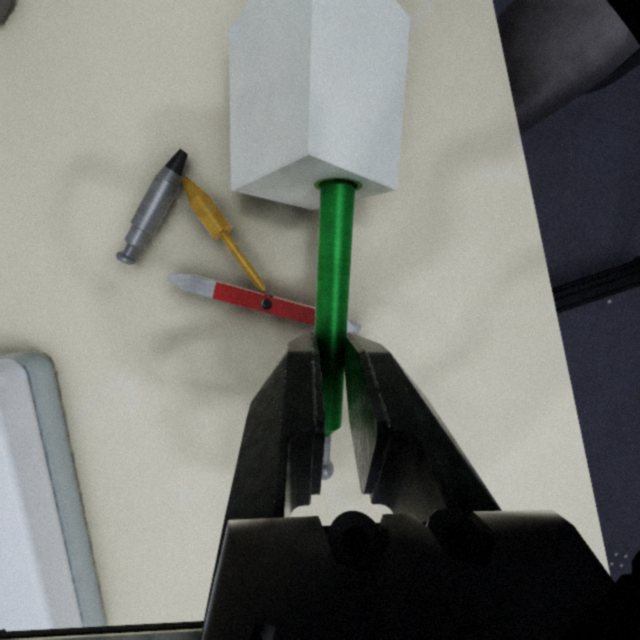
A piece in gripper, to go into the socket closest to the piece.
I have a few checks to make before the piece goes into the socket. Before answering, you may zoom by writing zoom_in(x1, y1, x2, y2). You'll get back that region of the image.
zoom_in(250, 130, 430, 310)
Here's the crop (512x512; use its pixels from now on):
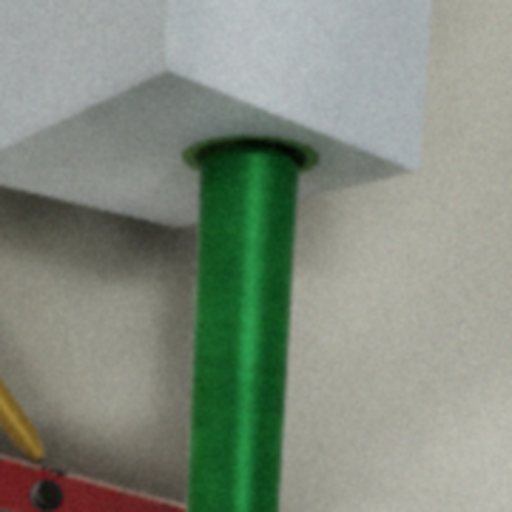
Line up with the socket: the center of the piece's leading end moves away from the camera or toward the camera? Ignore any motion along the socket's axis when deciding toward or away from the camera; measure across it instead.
Away
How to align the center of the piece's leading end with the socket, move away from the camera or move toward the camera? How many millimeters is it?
Away, 3 mm
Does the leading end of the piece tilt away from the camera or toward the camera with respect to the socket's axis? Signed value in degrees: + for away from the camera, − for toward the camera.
1
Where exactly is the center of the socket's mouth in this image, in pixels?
(250, 159)
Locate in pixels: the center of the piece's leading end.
(249, 160)
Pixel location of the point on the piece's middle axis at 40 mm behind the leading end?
(233, 490)
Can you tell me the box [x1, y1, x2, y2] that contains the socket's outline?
[194, 139, 307, 176]
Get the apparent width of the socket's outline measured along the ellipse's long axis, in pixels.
113 px
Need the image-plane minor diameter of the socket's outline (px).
37 px
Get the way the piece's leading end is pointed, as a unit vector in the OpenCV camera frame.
[0.04, -0.99, -0.14]
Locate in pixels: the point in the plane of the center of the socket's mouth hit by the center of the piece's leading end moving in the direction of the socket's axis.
(250, 152)
